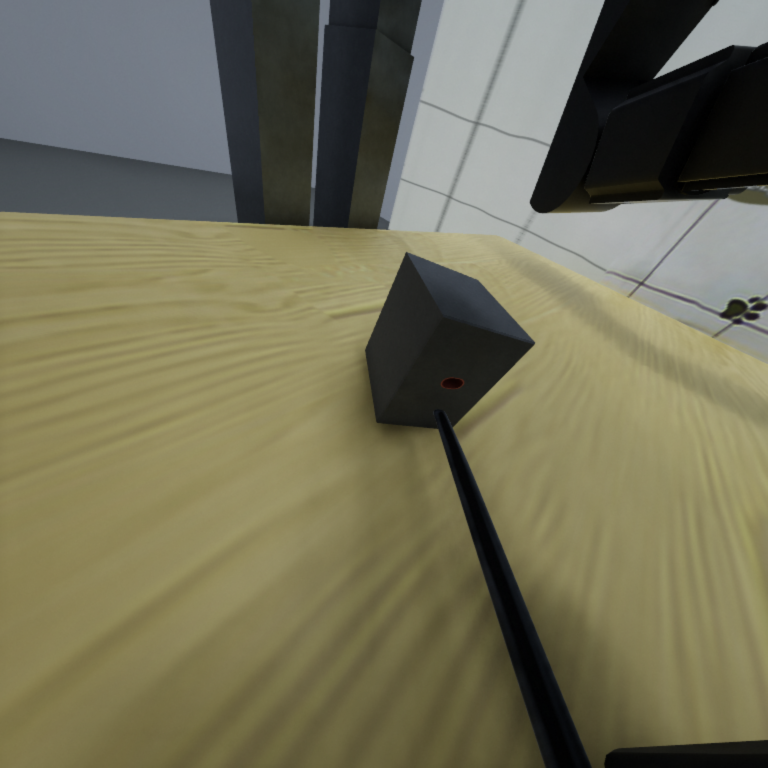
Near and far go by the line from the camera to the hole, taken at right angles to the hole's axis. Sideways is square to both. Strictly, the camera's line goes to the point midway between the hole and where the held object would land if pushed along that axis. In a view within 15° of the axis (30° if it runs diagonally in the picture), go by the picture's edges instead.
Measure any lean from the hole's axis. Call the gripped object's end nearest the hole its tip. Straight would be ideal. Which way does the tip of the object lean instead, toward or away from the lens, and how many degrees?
Away from the lens, 3.4°
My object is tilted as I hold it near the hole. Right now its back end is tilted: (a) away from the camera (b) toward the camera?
b
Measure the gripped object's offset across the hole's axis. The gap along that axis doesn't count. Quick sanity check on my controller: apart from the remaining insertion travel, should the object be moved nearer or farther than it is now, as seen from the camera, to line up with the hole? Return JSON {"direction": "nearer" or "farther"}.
{"direction": "nearer"}
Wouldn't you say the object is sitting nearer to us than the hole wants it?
No
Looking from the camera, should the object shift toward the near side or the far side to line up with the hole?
Near side
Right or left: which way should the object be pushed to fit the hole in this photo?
It should be pushed to the right.
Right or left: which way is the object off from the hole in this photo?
It's off to the left.
